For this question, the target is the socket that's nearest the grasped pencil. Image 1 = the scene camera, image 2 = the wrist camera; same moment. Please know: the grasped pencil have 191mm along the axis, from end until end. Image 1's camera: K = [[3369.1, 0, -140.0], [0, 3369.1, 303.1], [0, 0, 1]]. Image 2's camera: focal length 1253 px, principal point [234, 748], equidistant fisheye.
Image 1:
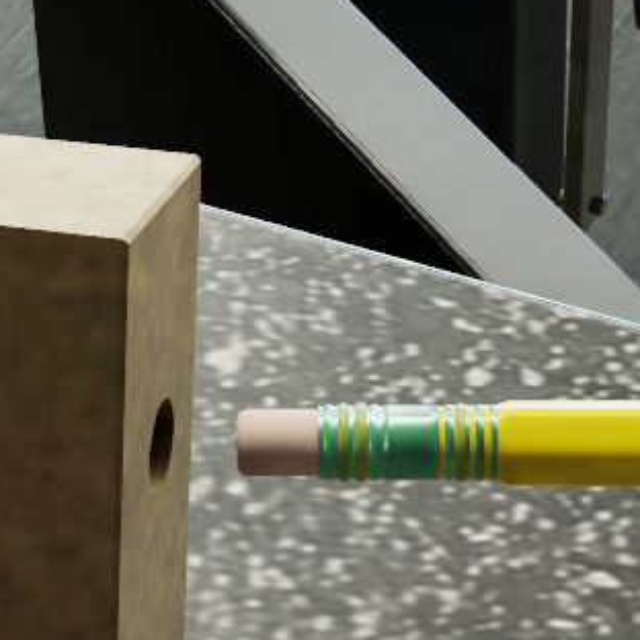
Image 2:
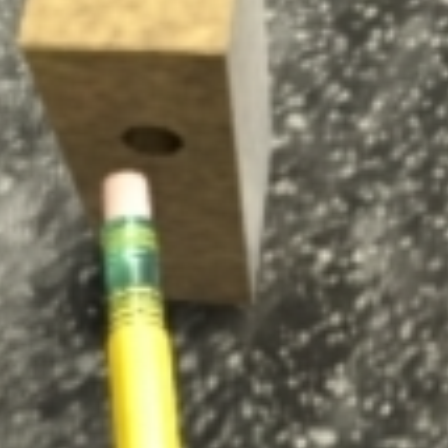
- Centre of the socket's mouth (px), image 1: [161, 445]
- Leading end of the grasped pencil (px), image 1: [237, 442]
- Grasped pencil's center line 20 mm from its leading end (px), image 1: [454, 443]
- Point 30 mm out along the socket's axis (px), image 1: [477, 486]
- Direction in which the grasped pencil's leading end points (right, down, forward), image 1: [-0.99, 0.01, 0.14]
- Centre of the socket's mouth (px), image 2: [152, 140]
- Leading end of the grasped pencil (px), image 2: [124, 181]
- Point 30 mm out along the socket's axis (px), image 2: [124, 334]
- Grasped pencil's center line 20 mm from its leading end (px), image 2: [135, 309]
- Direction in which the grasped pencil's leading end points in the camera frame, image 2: [-0.10, -0.99, 0.07]
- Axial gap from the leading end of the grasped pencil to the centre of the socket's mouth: 7.9 mm
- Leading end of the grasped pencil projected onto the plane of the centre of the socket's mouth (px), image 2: [131, 132]
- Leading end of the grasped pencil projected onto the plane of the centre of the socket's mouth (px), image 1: [155, 432]
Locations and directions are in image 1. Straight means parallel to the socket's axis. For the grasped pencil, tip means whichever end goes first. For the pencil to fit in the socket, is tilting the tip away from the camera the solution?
Yes
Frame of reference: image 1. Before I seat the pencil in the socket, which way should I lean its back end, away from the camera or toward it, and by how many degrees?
Toward the camera, by 10 degrees.
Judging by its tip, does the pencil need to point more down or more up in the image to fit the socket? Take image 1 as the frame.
up
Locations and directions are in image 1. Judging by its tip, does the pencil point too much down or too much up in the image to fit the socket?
down
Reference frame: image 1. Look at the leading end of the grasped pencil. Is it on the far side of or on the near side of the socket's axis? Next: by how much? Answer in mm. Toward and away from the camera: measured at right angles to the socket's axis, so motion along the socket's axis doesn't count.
Near side, 3.3 mm
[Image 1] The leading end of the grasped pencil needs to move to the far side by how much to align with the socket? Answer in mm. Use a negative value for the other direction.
3.3
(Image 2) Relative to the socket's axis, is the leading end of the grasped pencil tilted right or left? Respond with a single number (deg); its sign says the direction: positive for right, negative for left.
-11
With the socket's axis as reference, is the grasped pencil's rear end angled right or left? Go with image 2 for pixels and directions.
Right
